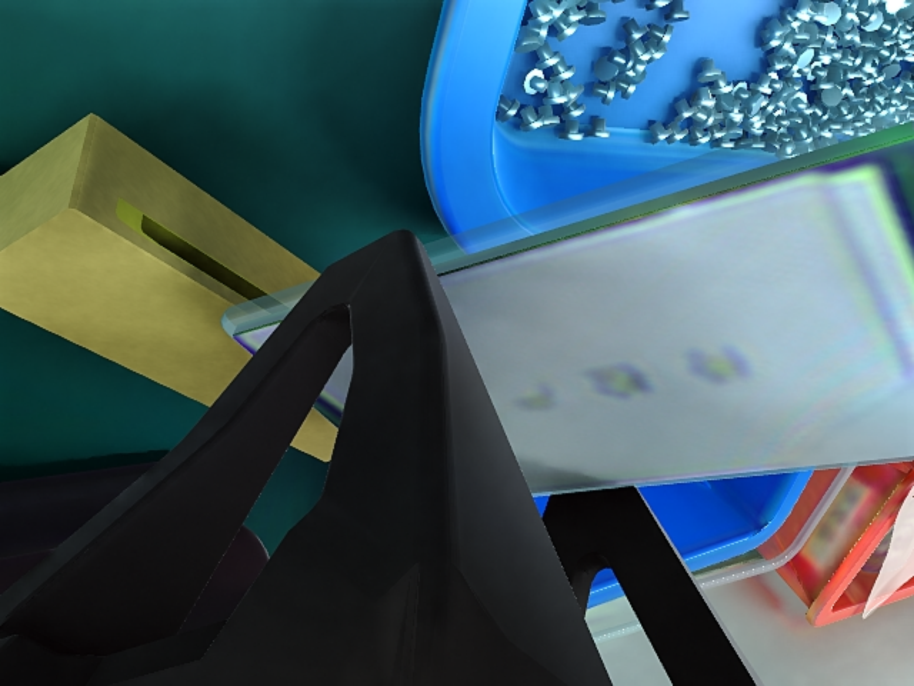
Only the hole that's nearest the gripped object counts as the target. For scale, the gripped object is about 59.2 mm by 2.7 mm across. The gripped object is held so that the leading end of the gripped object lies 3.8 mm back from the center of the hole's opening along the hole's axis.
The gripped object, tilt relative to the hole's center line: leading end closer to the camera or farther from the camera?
farther
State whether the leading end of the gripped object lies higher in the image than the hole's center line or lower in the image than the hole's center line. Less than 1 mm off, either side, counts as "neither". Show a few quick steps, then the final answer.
Leading end at (333,420), hole at (277,309)
Gap along the axis ≈ 3.8 mm
Pushed straight in, it lands at (317,426)
Its miss has a component of 124.3 px down in the image
Scale that way ≈ 5.57 px/mm
Offset = 124.3 / 5.57 = 22.3 mm
Final answer: lower
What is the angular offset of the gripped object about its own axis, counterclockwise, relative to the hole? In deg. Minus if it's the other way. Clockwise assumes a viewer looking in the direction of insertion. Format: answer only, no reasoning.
-14
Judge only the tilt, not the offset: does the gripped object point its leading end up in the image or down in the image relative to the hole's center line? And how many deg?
up, 7 degrees
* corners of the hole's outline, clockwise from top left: (143,214), (380,366), (380,381), (139,232)
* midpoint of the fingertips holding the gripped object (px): (495,382)
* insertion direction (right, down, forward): [-0.83, 0.33, 0.45]
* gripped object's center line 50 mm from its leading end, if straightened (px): (588,325)
